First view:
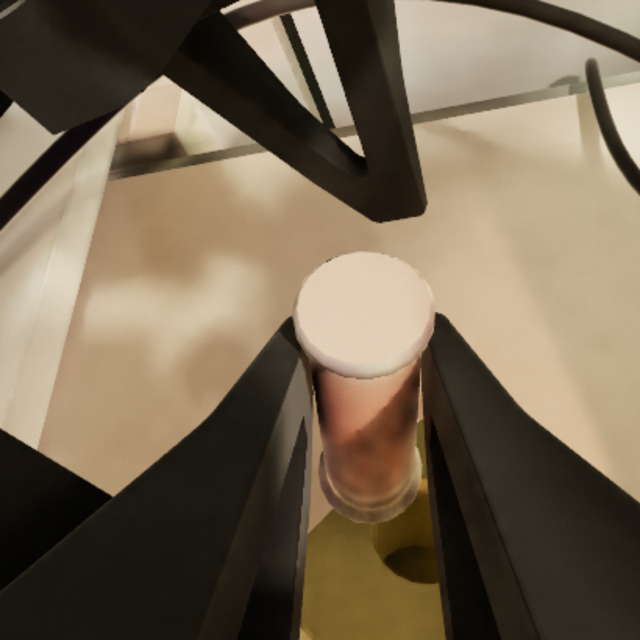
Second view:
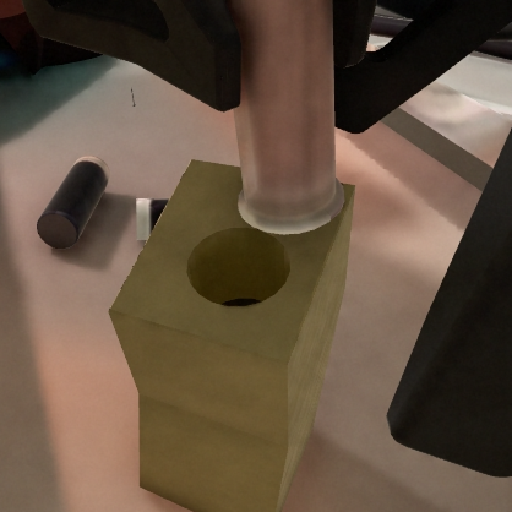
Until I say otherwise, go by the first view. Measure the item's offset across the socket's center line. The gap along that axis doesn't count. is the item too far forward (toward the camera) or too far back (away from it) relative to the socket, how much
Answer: too far back, 1.4 mm

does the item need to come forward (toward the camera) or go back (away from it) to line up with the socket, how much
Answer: forward, 1.4 mm

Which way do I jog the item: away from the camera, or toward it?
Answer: toward

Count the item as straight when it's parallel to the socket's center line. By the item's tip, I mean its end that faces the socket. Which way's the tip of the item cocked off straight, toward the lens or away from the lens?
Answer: Away

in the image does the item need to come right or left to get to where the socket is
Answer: right

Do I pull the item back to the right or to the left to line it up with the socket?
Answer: right

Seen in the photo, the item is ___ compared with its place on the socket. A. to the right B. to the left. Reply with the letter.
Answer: B
